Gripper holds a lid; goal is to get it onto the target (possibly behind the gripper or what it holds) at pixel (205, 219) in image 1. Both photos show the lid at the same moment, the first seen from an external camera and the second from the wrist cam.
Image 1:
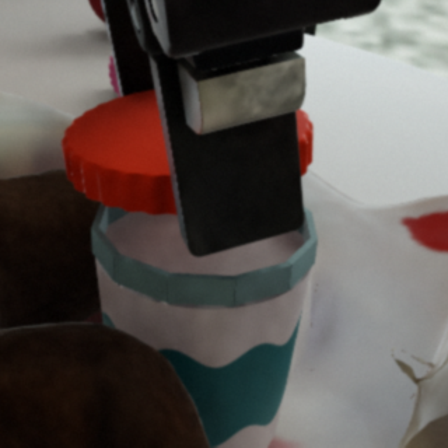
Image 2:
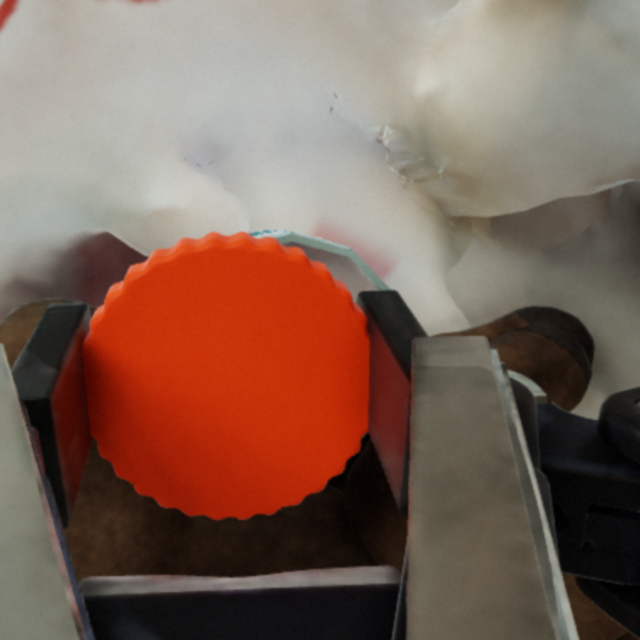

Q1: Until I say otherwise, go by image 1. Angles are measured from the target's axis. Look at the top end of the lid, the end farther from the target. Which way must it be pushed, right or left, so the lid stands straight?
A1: Right
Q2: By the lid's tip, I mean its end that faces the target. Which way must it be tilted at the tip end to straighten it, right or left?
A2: left
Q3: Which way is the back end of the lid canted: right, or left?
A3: It's canted left.
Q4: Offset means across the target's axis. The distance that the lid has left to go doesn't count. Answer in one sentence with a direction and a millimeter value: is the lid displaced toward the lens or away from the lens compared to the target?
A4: It is displaced 11.1 mm away from the lens.
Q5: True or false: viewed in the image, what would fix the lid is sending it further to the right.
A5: True
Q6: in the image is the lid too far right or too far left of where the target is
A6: too far left
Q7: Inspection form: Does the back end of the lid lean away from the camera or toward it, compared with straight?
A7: The back end leans 2° toward the camera.
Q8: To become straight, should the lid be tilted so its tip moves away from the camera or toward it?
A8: It should be tilted so its tip moves toward the camera.
